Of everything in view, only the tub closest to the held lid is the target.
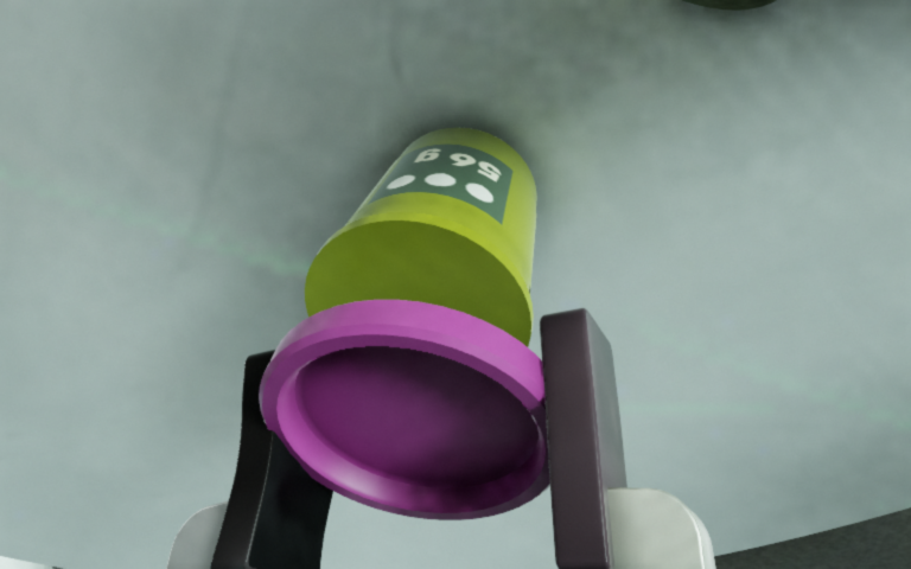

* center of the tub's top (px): (415, 318)
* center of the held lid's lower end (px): (418, 408)
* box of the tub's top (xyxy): [304, 220, 531, 398]
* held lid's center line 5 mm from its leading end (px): (411, 432)
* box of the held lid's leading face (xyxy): [272, 297, 569, 492]
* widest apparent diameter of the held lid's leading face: 305 px
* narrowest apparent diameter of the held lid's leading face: 185 px
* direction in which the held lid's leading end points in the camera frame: [0.16, -0.67, 0.73]
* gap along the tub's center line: 27 mm
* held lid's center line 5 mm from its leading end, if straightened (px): (411, 431)
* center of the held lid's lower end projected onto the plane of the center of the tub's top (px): (447, 304)
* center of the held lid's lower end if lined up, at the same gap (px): (381, 420)
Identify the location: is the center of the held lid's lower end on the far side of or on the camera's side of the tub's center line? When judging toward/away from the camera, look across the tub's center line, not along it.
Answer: camera's side
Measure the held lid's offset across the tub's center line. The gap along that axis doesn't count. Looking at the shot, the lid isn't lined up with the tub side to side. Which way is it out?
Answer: Right
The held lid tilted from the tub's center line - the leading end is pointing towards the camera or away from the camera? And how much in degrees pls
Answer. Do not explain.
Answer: 4° towards
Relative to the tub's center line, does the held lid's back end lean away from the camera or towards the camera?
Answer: away
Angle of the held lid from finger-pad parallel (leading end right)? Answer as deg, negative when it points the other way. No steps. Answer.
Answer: 0
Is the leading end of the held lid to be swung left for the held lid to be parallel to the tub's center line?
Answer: no
